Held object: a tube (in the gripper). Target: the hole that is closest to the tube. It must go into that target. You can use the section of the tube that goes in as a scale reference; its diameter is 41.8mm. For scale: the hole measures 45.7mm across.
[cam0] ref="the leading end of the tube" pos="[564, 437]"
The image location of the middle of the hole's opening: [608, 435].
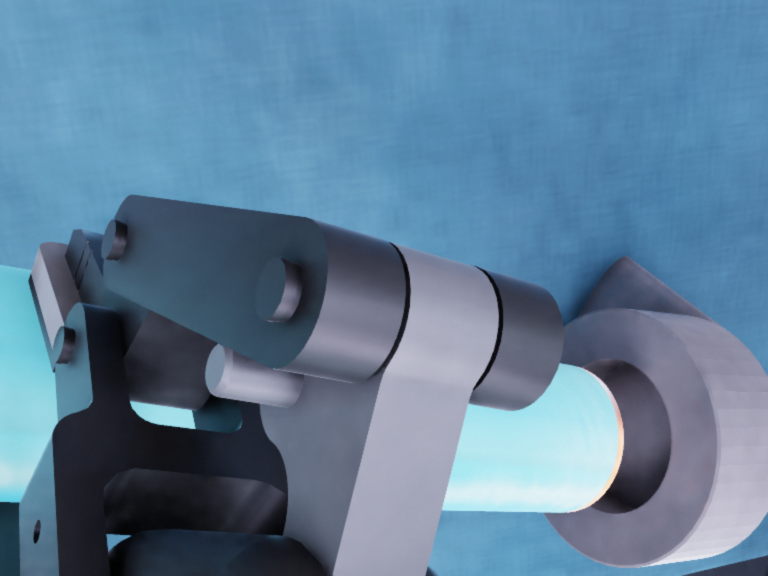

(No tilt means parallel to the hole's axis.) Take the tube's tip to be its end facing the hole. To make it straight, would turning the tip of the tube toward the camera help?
Yes
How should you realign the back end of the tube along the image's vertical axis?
Tilt it down
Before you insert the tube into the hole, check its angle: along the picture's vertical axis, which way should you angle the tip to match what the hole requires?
Up
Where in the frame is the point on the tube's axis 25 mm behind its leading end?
[504, 431]
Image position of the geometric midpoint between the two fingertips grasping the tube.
[57, 398]
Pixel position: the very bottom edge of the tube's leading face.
[564, 512]
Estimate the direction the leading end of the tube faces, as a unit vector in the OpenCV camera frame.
[0.77, 0.17, 0.61]
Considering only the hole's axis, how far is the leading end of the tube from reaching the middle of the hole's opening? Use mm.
18.3 mm
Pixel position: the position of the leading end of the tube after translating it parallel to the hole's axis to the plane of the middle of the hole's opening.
[607, 437]
